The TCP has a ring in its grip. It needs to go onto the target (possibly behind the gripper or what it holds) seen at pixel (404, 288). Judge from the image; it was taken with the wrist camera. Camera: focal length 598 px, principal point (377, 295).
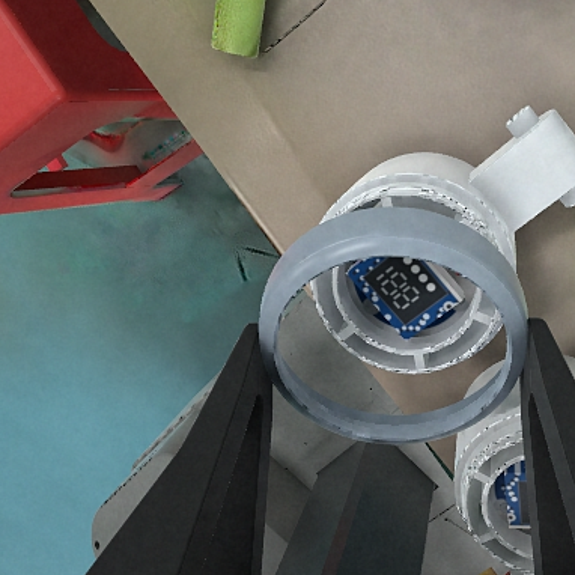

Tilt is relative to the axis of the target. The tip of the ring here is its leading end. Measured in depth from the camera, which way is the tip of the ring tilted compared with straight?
Toward the camera
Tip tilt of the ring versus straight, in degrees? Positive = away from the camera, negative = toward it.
-10.0°
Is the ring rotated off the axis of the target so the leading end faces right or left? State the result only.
Left
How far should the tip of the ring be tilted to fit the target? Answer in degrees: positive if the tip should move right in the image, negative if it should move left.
+11.3°
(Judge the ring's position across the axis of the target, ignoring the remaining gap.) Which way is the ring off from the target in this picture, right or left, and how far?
Right, 0.7 mm
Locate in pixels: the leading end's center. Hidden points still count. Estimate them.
(393, 325)
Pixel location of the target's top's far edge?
(373, 367)
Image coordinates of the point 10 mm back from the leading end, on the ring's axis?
(391, 353)
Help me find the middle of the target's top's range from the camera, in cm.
15.8 cm
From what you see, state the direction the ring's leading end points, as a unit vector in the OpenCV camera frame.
[0.05, -0.56, 0.83]
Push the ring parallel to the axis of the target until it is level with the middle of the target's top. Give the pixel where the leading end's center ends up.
(406, 290)
